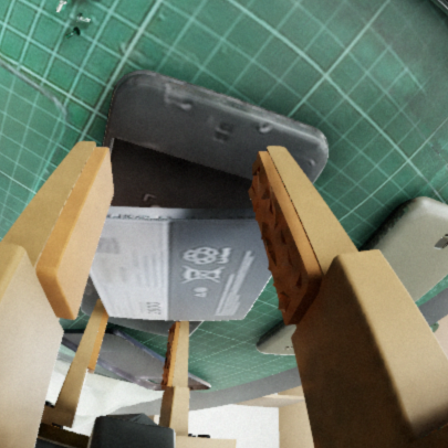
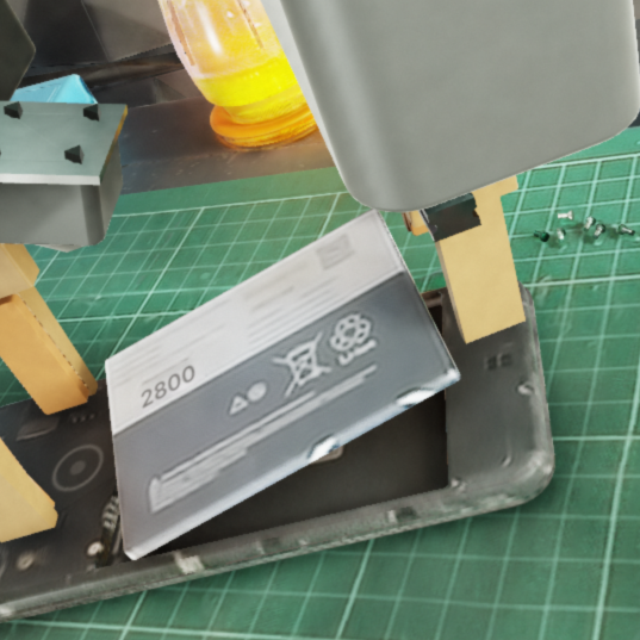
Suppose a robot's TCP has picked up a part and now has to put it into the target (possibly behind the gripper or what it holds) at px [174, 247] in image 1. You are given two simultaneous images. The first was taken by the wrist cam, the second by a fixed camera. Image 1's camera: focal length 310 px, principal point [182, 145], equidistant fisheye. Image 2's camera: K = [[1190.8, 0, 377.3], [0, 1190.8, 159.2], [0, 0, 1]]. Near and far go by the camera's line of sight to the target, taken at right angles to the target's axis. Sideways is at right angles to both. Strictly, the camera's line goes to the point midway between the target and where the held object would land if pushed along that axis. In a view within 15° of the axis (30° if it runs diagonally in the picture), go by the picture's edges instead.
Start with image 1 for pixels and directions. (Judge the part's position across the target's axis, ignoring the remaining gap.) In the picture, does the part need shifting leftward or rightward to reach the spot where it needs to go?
It needs shifting leftward.

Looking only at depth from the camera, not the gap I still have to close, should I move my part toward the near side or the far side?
Toward the far side.

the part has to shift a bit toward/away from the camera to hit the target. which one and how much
away, 4.4 mm

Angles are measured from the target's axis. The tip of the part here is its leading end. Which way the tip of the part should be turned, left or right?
It should be turned to the right.

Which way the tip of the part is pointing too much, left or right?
It points too much to the left.

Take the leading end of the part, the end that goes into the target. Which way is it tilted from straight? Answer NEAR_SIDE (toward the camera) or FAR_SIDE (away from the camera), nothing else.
NEAR_SIDE

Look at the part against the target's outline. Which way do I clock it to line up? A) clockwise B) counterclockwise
A
